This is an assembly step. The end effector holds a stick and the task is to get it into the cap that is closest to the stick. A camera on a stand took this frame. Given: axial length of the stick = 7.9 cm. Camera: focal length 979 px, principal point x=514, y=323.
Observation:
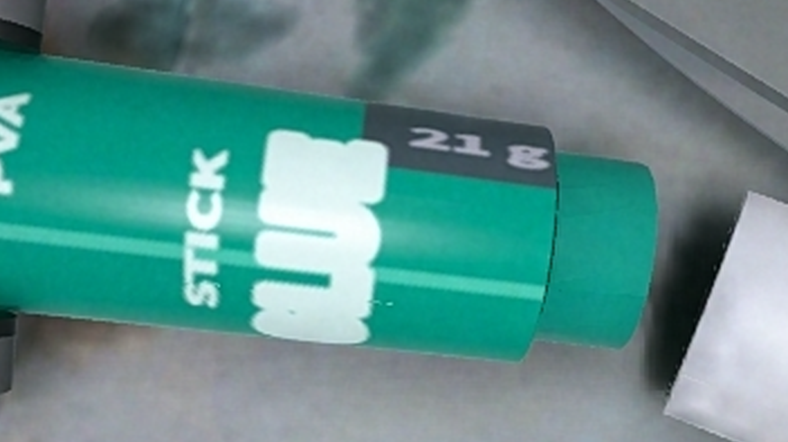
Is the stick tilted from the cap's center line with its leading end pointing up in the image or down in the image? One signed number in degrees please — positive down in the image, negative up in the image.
-13.0
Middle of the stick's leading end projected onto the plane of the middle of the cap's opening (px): x=709, y=287
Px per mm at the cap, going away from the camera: 0.2
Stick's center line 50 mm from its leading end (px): x=122, y=195
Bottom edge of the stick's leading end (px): x=614, y=349
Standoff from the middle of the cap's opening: 0.0089 m
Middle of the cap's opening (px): x=703, y=302
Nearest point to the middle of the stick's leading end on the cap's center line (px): x=622, y=272

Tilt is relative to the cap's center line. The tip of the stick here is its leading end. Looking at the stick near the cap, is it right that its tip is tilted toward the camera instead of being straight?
No
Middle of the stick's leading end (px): x=628, y=257
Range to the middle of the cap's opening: 10.2 cm
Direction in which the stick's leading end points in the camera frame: [0.98, 0.11, 0.16]
